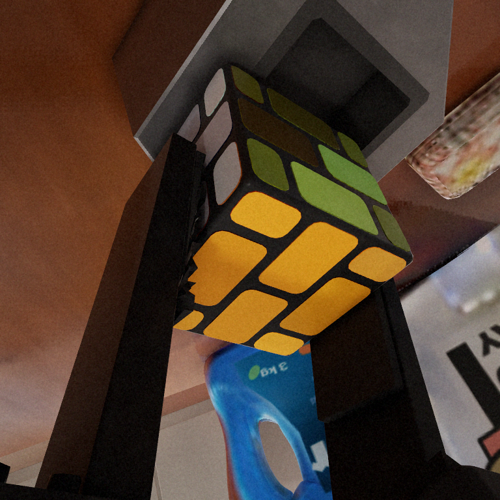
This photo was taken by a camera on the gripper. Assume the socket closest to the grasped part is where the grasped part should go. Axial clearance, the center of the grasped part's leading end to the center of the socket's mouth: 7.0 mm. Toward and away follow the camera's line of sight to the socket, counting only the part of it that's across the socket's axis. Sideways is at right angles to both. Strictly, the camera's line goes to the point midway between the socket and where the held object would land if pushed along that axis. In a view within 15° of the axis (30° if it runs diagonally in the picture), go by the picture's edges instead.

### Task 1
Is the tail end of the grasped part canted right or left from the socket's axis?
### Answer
left
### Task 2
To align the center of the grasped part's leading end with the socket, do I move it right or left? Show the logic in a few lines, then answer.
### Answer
Leading end at (247,166), socket at (310,129)
Gap along the axis ≈ 7.0 mm
Pushed straight in, it lands at (241,152)
Its miss has a component of 71.2 px left
Scale that way ≈ 2.94 px/mm
Offset = 71.2 / 2.94 = 24.2 mm
Final answer: right
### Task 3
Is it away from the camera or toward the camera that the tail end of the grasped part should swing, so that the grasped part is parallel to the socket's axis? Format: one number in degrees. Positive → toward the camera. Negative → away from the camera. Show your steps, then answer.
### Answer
Leading end at (247,166)
50 mm back along its center line: (272,282)
If it were straight, that would be at (306,287)
The difference has a component of 16.5 px toward the camera
At about 1.84 px/mm, that's 16.5 / 1.84 = 9.0 mm
Its tail end leans asin(9.0 / 50) = 10° that way, so its leading end points away from the camera
Final answer: -10
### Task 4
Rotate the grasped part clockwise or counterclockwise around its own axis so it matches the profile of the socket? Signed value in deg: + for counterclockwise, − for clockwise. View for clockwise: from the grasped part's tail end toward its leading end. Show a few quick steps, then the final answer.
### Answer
Across its leading end, its midline runs from (177,130) to (307,195)
Matched to the socket, that would run from (180,125) to (303,199)
So it's rolled about 5° counterclockwise
Final answer: -5
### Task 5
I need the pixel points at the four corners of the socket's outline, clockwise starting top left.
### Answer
(317,13), (412,101), (305,205), (199,160)
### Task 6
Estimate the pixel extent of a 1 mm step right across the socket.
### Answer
3.0
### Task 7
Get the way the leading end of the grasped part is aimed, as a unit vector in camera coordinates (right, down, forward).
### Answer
[-0.13, -0.73, 0.67]
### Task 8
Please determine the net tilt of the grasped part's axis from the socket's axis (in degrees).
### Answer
13°
